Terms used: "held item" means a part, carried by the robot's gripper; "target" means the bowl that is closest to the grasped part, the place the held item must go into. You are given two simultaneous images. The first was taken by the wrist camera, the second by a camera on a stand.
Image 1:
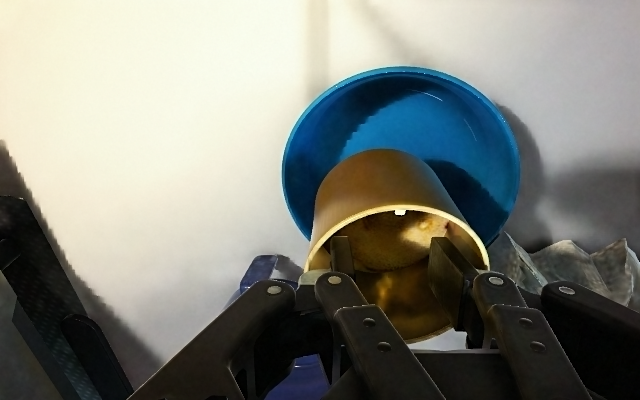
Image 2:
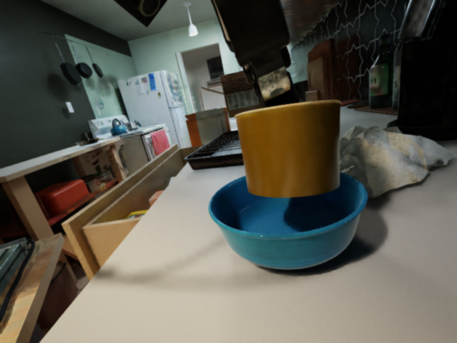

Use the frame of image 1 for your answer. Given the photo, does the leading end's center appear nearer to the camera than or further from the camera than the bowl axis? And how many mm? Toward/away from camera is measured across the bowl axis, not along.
8.2 mm further
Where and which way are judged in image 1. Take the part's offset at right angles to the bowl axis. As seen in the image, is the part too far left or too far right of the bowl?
Too far left
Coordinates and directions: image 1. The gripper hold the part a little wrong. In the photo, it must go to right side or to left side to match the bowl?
Right side
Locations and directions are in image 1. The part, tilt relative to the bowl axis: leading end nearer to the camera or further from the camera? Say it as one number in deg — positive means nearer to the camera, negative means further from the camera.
3.1
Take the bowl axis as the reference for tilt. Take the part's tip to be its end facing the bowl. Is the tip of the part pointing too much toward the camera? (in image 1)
Yes
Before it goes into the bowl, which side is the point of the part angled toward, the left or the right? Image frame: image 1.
It's angled toward the left.
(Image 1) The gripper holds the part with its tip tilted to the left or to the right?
The tip is tilted to the left.
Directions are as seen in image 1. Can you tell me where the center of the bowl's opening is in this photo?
(394, 187)
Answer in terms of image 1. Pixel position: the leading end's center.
(378, 207)
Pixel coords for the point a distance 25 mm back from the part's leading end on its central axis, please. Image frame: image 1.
(384, 237)
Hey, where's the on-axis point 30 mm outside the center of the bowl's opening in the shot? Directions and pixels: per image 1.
(394, 218)
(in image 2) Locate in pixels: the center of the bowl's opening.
(280, 191)
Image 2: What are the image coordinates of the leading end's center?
(291, 185)
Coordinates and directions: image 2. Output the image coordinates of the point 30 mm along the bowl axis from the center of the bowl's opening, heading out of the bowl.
(275, 155)
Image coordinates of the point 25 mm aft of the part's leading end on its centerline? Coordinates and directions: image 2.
(288, 152)
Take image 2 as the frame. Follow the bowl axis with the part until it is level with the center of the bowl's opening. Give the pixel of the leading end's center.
(292, 194)
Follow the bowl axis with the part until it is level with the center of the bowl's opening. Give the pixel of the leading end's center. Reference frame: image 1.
(379, 201)
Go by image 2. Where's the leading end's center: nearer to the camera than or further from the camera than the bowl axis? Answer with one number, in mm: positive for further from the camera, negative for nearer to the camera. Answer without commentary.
-6.9
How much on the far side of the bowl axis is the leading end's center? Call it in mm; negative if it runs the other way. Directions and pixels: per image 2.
-6.9
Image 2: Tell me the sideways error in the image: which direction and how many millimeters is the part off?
Right, 8.5 mm
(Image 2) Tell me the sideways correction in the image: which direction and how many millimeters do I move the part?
Left, 8.5 mm
